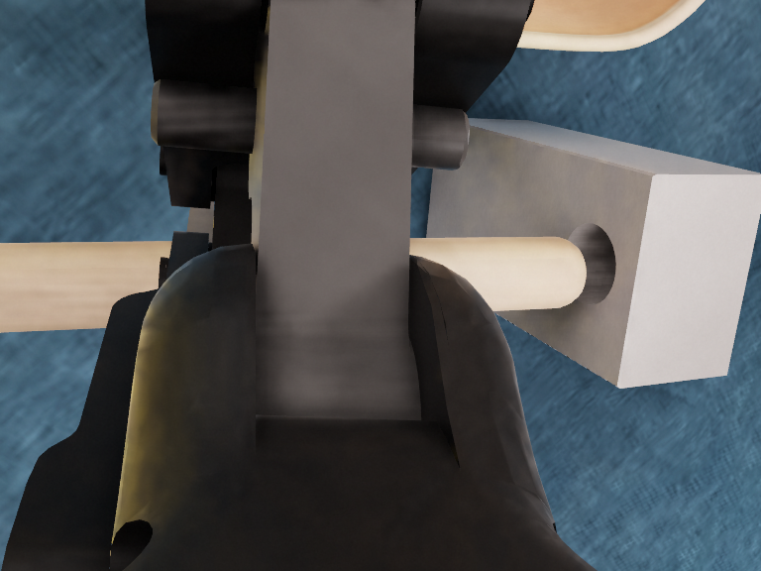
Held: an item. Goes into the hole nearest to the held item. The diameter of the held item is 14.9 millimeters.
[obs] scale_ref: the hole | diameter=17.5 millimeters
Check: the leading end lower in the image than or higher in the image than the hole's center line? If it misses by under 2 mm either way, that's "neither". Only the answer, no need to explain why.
neither
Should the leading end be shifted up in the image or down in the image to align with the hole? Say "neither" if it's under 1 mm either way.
Up
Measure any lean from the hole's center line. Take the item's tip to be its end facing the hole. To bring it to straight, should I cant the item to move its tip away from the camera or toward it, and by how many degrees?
Tip away from the camera, 2°
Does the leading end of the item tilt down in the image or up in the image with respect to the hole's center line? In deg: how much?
Down, 1°
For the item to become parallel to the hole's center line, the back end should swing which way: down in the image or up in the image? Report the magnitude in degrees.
Down, 1°
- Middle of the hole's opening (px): [588, 264]
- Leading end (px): [574, 271]
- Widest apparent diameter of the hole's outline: 82 px
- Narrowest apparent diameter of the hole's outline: 52 px
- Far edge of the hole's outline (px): [563, 265]
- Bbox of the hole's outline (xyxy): [563, 223, 615, 304]
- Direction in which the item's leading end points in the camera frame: [0.92, -0.03, 0.39]
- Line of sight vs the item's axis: 54°
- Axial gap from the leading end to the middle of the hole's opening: 3.4 mm
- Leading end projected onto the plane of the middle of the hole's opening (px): [587, 271]
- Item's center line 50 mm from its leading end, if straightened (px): [358, 283]
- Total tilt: 2°
